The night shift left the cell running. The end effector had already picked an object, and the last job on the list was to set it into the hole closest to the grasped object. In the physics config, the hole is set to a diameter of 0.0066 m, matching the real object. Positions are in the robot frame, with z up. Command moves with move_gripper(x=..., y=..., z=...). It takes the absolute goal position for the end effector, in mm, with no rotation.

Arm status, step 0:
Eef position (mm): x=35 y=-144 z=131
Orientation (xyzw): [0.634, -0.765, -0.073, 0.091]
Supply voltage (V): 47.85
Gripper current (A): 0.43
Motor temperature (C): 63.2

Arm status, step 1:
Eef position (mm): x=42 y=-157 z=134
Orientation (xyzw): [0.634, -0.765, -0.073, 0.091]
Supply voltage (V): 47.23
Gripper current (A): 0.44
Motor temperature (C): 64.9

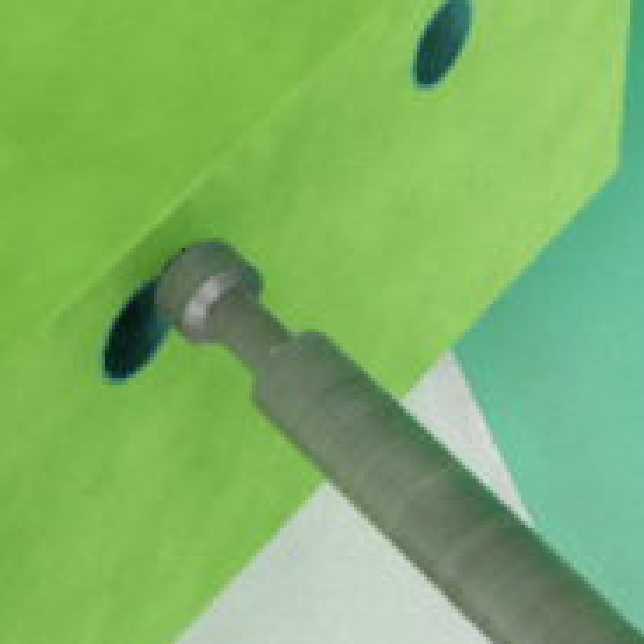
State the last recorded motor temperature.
64.9 C

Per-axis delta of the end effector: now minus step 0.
x=7 y=-13 z=3

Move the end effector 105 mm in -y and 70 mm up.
move_gripper(x=42, y=-262, z=204)
